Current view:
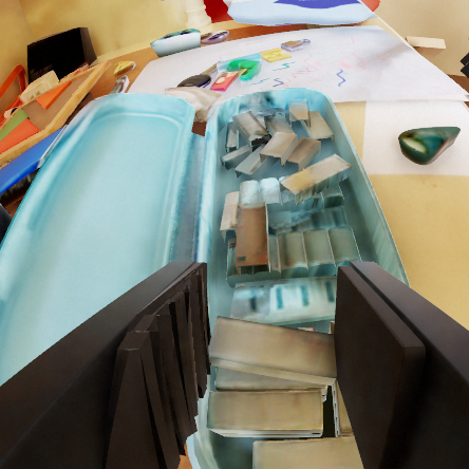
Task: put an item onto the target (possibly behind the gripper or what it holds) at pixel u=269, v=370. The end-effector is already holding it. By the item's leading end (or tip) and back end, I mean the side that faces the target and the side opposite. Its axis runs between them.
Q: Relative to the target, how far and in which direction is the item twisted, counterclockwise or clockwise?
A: It's twisted 9° clockwise.

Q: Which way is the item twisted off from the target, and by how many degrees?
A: Clockwise, 9°

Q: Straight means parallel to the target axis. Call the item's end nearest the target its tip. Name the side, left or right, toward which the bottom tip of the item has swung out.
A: left

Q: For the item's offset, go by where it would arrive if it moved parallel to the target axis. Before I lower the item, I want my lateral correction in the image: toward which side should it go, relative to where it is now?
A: The left.

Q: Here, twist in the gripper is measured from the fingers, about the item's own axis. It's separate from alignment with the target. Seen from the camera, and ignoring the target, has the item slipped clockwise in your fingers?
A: Yes

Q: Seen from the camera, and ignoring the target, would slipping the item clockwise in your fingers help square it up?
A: No

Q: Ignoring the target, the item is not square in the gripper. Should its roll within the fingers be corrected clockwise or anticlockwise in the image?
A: Anticlockwise

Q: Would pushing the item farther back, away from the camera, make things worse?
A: Yes
